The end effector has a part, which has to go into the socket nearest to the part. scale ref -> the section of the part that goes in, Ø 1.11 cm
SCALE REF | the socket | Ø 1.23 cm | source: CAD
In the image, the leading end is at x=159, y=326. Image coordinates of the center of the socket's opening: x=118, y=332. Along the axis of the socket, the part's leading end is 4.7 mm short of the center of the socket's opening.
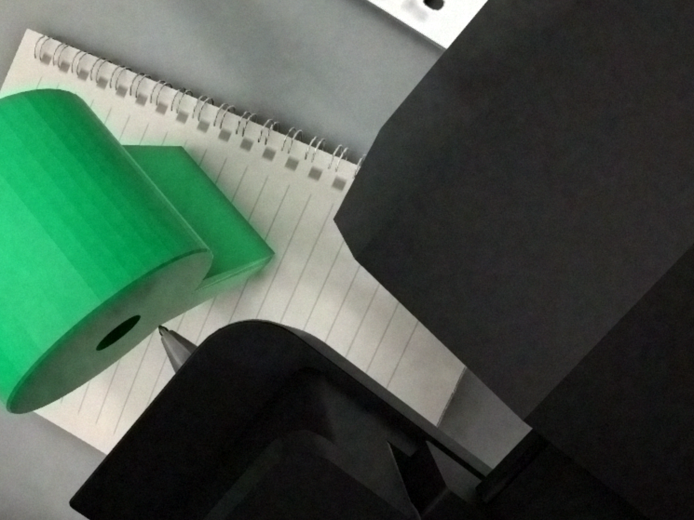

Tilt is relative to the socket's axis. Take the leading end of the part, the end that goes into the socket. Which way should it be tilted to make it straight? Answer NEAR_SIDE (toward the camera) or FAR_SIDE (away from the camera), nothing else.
NEAR_SIDE

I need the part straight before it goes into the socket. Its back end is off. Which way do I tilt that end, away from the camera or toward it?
Away from the camera.
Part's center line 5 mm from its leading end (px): x=172, y=341
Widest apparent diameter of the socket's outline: 56 px
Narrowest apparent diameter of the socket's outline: 11 px
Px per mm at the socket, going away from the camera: 0.9
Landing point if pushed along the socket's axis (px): x=146, y=310
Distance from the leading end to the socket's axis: 8 mm
